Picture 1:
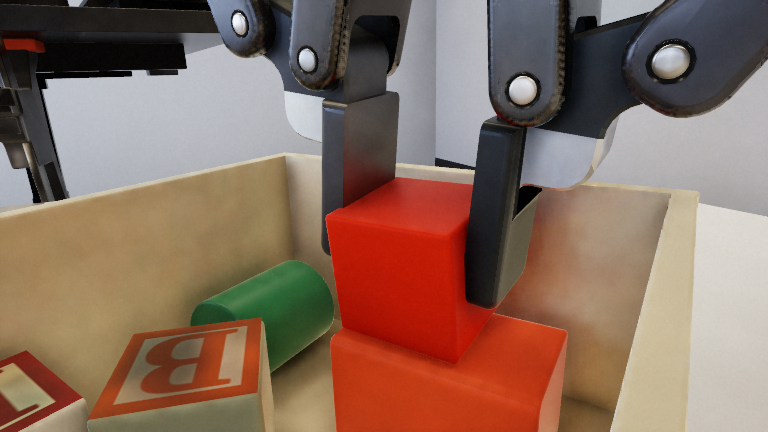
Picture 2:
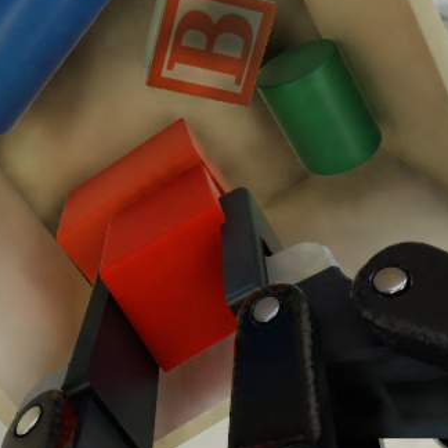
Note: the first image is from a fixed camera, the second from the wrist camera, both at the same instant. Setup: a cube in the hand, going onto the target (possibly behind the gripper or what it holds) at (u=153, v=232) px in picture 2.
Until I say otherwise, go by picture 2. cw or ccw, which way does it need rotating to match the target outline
ccw
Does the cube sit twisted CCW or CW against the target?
It sits twisted 4° CW.
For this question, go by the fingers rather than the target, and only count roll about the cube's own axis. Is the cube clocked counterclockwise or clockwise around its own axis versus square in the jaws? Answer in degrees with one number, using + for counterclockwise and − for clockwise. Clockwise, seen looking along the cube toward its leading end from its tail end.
-1
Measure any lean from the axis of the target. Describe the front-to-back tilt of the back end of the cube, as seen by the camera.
Leaning toward the camera
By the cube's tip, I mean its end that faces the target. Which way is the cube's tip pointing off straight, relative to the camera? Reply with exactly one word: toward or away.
away
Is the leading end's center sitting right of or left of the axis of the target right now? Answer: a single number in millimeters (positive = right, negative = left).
7.9
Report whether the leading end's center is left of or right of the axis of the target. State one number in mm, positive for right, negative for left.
7.9
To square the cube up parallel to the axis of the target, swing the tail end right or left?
right
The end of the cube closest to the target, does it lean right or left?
It leans right.
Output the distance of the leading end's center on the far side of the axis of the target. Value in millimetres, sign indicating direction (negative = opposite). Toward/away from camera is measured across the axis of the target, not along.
-0.6
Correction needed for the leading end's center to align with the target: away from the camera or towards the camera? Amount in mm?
away, 0.6 mm
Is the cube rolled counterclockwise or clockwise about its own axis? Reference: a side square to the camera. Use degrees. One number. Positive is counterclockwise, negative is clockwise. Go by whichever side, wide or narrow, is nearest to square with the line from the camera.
22
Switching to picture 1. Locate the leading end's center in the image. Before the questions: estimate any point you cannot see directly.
(425, 312)
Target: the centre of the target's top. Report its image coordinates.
(449, 332)
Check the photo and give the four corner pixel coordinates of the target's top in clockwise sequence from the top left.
(328, 336), (390, 286), (569, 327), (540, 404)
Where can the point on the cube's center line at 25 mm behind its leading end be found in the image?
(418, 217)
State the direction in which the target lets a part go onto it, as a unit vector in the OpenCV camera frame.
[0.03, 0.95, 0.30]
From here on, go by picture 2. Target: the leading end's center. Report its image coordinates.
(180, 228)
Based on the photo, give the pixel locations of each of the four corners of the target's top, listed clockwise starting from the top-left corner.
(53, 241), (194, 148), (247, 223), (114, 311)
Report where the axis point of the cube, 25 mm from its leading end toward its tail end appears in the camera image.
(188, 281)
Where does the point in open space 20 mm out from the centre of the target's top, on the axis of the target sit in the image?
(157, 279)
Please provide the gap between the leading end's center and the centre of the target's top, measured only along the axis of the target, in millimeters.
1.8 mm
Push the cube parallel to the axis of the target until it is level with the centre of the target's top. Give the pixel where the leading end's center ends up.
(179, 225)
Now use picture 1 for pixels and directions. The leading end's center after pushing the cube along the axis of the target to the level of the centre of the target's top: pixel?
(425, 319)
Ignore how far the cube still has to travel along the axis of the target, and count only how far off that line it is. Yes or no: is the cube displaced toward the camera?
No
